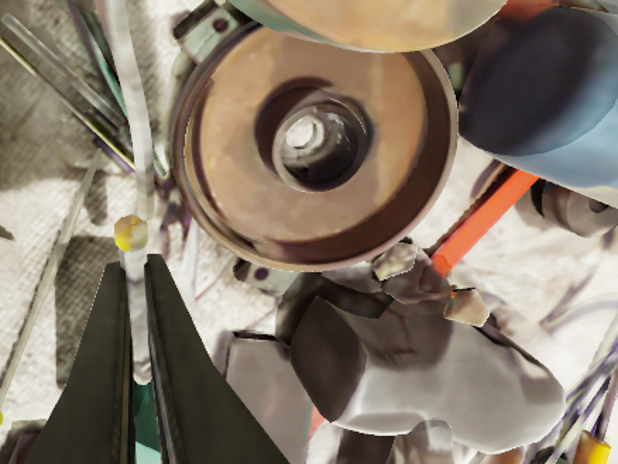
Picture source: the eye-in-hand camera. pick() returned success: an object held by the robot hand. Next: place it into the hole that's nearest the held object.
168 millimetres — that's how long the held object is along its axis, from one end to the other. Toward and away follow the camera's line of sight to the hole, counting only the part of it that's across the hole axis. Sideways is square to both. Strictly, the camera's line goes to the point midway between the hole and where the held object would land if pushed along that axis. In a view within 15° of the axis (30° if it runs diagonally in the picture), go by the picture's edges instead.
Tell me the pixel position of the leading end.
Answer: (143,376)
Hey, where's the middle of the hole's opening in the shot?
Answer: (130,392)
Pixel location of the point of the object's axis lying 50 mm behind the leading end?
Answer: (131,243)
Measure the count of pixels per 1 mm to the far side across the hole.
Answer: 4.3
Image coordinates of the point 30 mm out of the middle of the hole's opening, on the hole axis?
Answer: (150,334)
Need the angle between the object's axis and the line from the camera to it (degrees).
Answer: 28°
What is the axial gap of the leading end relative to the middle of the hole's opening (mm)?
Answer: 3.7 mm
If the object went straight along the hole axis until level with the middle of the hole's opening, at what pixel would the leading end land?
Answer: (141,383)
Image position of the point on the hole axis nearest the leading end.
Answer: (133,385)
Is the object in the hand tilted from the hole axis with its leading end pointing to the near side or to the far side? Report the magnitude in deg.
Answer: Near side, 1°
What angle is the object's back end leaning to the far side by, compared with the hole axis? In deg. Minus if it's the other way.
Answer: 1
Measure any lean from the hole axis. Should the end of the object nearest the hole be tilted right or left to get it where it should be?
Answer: left
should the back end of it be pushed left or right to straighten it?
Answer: right
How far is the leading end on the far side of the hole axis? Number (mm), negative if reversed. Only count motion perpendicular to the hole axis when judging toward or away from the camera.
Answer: 3.2
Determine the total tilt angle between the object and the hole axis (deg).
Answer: 14°
